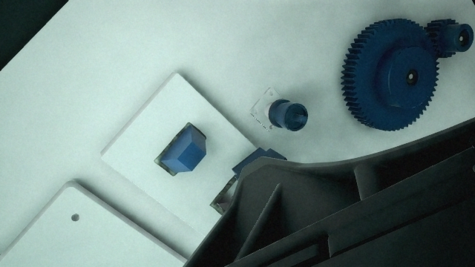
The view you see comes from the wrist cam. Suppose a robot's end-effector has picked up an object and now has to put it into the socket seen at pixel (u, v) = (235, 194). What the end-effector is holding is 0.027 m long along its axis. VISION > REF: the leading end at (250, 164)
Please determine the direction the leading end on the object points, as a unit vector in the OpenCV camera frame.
[-0.33, -0.22, 0.92]
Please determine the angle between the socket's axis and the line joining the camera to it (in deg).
30°
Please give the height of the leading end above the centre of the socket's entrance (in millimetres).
3.0 mm
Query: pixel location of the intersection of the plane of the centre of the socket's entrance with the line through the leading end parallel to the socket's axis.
(247, 163)
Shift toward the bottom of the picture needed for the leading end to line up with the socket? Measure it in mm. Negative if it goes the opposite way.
15.6
